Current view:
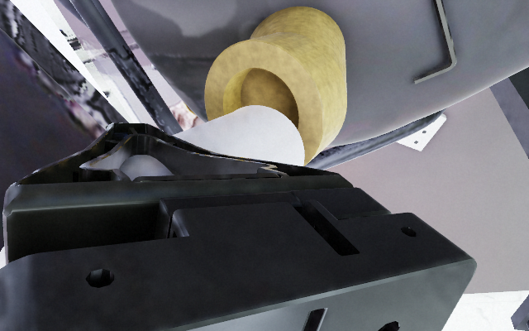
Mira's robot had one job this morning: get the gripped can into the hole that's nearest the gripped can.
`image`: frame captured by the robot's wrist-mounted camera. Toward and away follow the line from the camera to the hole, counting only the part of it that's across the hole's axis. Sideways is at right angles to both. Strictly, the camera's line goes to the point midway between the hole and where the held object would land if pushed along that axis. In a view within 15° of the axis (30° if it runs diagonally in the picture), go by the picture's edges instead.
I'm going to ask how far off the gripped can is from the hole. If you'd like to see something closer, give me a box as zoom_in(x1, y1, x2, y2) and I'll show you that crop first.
zoom_in(180, 30, 400, 250)
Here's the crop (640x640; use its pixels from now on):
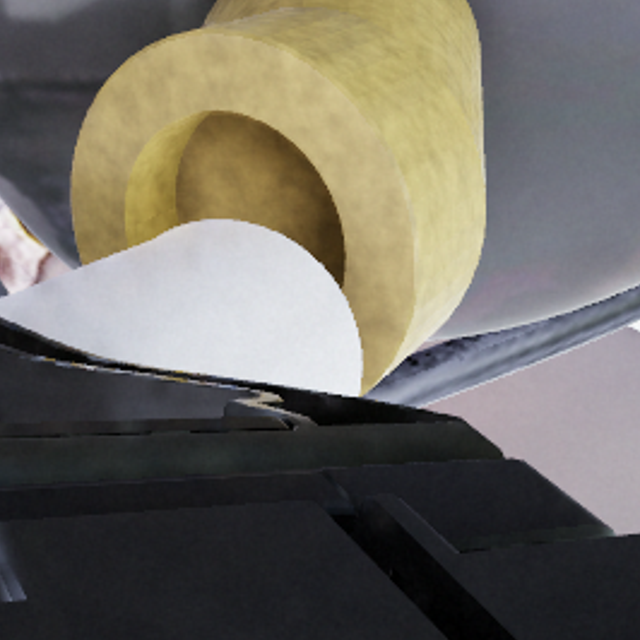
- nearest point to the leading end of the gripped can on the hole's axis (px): (171, 272)
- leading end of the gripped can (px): (231, 355)
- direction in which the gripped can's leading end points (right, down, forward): [0.37, -0.29, 0.88]
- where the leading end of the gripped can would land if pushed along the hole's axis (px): (285, 318)
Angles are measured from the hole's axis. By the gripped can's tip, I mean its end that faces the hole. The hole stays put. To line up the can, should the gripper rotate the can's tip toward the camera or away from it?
Rotate the tip 12.2° toward the camera.
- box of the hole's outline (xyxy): [125, 110, 345, 361]
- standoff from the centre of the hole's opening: 2.08 cm
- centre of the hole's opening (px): (229, 241)
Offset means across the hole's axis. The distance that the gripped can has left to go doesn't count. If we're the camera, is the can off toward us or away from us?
toward us
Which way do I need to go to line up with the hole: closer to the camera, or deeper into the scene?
Deeper into the scene.
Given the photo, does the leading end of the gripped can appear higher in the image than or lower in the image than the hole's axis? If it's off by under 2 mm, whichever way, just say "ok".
lower
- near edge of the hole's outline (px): (323, 179)
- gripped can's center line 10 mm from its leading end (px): (210, 369)
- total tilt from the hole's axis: 12.2°
